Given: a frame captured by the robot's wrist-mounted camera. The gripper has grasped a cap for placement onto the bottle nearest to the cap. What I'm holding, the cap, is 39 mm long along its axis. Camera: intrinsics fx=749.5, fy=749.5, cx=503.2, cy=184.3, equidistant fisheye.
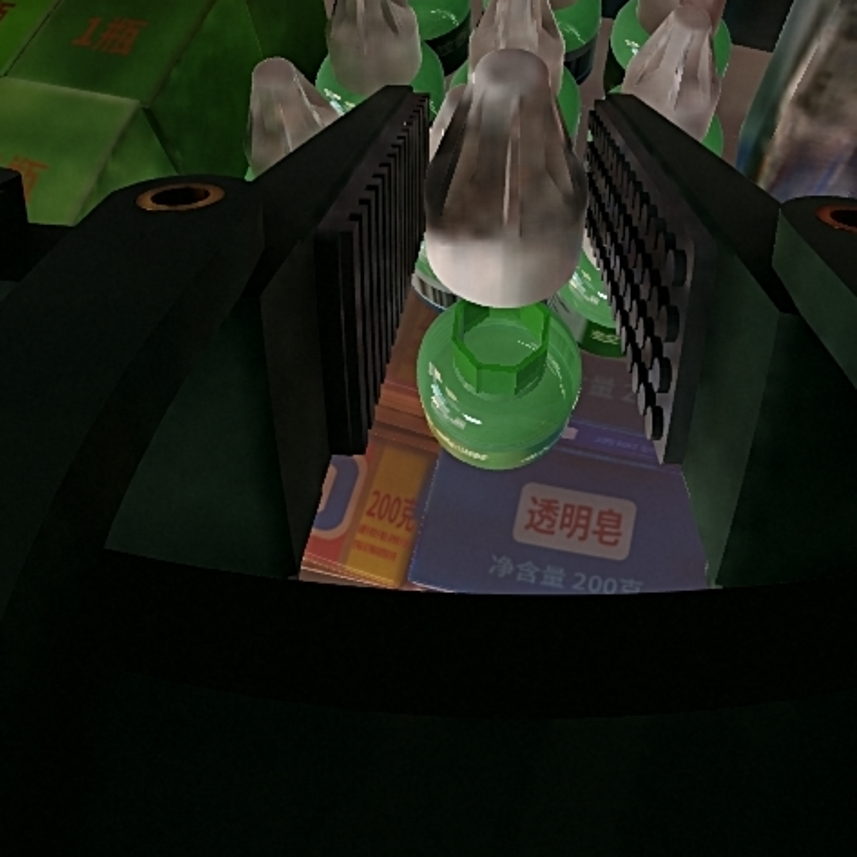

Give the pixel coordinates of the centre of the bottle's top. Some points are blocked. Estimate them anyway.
(501, 326)

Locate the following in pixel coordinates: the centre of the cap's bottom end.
(503, 242)

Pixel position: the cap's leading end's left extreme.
(425, 238)

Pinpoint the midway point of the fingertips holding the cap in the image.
(507, 162)

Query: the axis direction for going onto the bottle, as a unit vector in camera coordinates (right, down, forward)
[-0.02, 0.55, 0.84]

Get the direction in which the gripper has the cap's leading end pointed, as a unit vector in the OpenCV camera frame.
[-0.03, 0.66, 0.75]

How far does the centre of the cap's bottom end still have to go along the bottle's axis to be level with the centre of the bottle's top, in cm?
3.26 cm

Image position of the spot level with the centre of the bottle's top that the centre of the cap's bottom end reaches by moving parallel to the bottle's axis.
(500, 316)

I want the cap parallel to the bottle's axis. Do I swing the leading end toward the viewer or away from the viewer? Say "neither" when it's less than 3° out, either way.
away

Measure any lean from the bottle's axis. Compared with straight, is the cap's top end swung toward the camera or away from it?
The top end is swung away from the camera.

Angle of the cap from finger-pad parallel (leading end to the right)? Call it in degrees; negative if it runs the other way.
0

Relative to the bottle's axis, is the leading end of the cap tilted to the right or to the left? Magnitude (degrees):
0°

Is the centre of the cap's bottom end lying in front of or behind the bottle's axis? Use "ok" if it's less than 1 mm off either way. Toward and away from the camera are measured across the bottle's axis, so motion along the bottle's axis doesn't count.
behind

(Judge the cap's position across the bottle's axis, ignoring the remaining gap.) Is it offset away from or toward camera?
Away

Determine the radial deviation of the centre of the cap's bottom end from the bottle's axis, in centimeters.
0.22 cm
